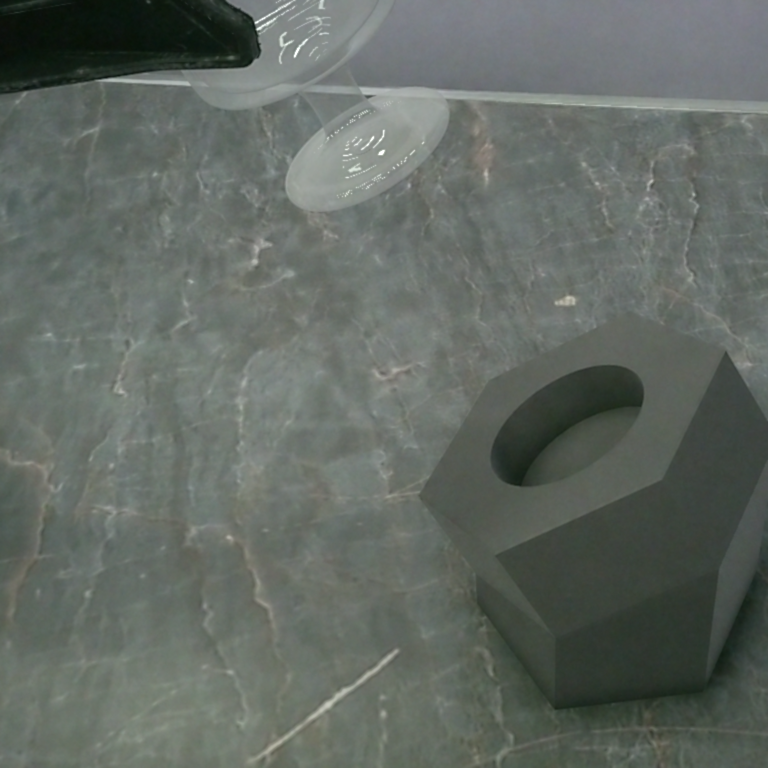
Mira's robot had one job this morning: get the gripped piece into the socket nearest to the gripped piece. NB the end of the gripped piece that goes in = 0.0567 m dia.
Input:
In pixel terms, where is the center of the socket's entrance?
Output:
(565, 424)
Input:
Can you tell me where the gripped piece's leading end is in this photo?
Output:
(370, 154)
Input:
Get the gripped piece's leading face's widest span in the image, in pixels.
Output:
183
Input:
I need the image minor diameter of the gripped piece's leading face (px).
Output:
78
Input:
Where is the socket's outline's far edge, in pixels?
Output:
(541, 388)
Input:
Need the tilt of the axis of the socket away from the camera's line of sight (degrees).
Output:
58.5
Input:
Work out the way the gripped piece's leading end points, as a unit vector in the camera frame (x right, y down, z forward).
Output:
[0.47, 0.70, 0.54]
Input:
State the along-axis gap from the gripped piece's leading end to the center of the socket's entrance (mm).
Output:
123.0
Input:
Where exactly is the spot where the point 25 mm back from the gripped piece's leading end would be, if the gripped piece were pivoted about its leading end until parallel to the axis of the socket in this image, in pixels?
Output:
(326, 89)
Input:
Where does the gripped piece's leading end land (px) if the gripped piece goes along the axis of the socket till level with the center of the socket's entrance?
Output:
(560, 436)
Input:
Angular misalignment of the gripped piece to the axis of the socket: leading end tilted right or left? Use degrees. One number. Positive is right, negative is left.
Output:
-2.4
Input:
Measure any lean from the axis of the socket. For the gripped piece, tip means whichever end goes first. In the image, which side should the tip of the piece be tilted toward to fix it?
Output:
Right
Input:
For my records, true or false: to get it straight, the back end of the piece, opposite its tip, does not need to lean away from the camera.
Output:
False
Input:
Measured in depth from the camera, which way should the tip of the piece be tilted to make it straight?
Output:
Toward the camera
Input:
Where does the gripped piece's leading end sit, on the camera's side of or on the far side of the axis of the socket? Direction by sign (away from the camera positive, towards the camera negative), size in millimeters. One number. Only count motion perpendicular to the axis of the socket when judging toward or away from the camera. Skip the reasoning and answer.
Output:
-5.1
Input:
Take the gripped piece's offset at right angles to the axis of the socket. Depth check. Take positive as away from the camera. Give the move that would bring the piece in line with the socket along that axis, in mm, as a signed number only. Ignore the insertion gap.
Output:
+5.1
